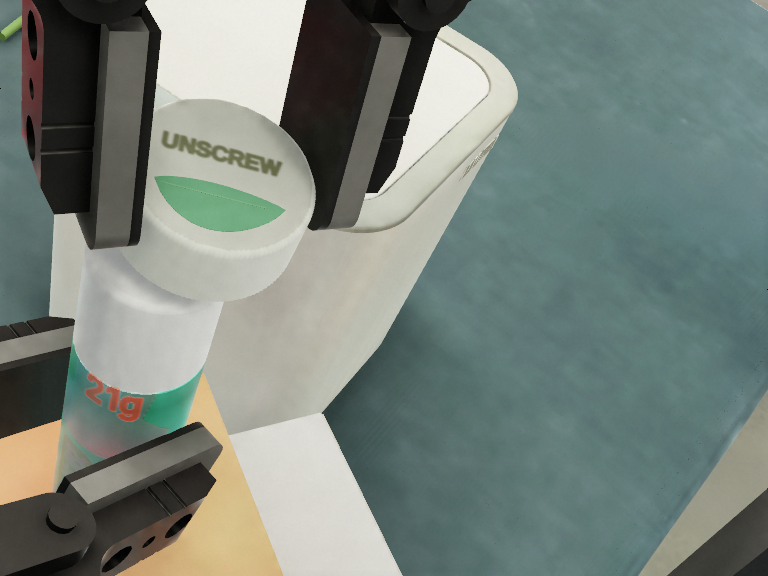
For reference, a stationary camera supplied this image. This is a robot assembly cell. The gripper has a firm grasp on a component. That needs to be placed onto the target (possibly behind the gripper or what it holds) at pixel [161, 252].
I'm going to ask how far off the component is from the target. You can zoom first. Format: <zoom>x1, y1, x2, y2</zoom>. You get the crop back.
<zoom>50, 30, 400, 380</zoom>
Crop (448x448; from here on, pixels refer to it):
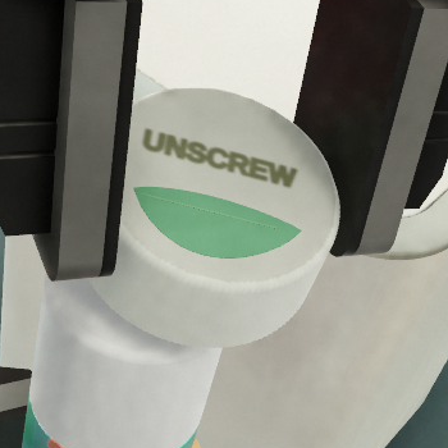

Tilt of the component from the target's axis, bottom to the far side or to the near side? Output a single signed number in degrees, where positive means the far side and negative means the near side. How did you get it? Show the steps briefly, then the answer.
If it were straight, the component would be seen about 45° from end-on
It's seen about 37° from end-on
Its tail end leans 45 - 37 = 8° to the near side, so its bottom points to the far side
=> 8

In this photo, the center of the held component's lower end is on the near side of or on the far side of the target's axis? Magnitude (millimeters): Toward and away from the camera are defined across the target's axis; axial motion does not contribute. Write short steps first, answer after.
Bottom at [197, 244], target at [142, 285]
Gap along the axis ≈ 5.0 mm
Pushed straight on, it lands at [190, 270]
Its miss has a component of 25.2 px to the far side
Scale that way ≈ 5.46 px/mm
Offset = 25.2 / 5.46 = 4.6 mm
=> far side, 4.6 mm

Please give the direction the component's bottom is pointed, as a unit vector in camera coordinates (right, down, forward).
[-0.37, 0.50, 0.78]

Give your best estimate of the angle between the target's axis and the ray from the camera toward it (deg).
43°

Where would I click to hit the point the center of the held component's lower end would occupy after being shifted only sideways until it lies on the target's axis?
[148, 258]
